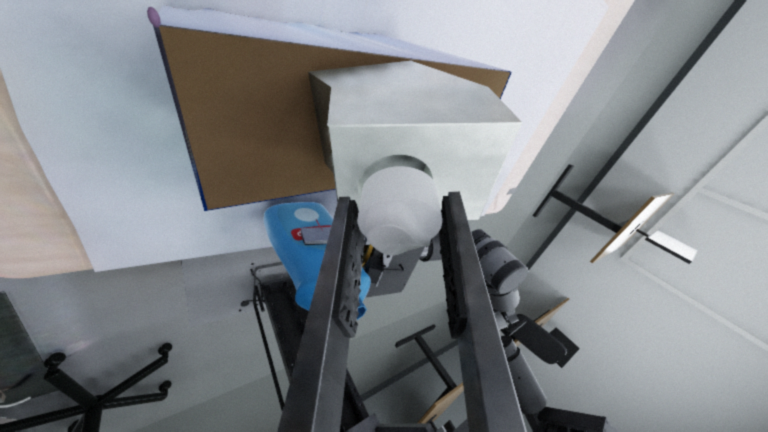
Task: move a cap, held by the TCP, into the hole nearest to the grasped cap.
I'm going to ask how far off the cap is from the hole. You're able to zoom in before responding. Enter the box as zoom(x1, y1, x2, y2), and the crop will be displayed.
zoom(300, 140, 480, 320)
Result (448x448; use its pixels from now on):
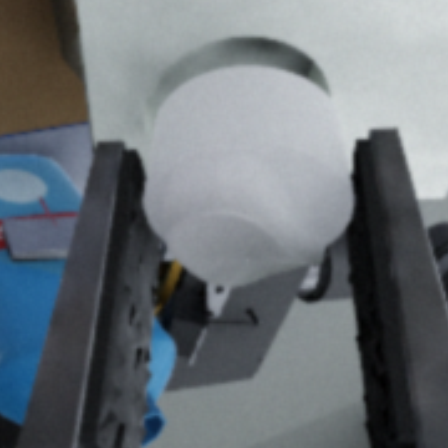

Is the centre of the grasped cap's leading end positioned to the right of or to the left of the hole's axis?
Right

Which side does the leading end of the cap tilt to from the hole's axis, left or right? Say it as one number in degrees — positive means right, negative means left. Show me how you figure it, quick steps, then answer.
Leading end at (247, 137)
20 mm back along its center line: (247, 235)
If it were straight, that would be at (266, 228)
The difference has a component of 19.9 px left
At about 6.74 px/mm, that's 19.9 / 6.74 = 3.0 mm
Its rear end leans asin(3.0 / 20) = 9° that way, so its leading end points right
So: 9

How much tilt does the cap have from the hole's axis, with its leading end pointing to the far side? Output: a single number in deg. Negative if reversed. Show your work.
Leading end at (247, 137)
20 mm back along its center line: (247, 235)
If it were straight, that would be at (266, 228)
The difference has a component of 5.3 px to the far side
At about 4.21 px/mm, that's 5.3 / 4.21 = 1.3 mm
Its rear end leans asin(1.3 / 20) = 4° that way, so its leading end points to the near side
So: -4

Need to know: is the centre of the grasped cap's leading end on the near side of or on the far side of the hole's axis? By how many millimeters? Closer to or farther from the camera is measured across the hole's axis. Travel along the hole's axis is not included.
5.1 mm to the near side

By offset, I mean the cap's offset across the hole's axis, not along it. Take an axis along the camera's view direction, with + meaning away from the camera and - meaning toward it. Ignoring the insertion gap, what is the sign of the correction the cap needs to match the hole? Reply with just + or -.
+
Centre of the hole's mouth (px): (237, 117)
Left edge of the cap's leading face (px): (157, 145)
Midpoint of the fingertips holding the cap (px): (248, 189)
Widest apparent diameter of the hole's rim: 188 px
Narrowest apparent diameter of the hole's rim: 142 px
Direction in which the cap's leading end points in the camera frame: [0.04, -0.79, 0.62]
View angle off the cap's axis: 47°
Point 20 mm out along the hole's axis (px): (253, 195)
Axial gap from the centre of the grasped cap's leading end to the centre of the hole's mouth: 11.3 mm
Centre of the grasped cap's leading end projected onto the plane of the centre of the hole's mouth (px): (238, 95)
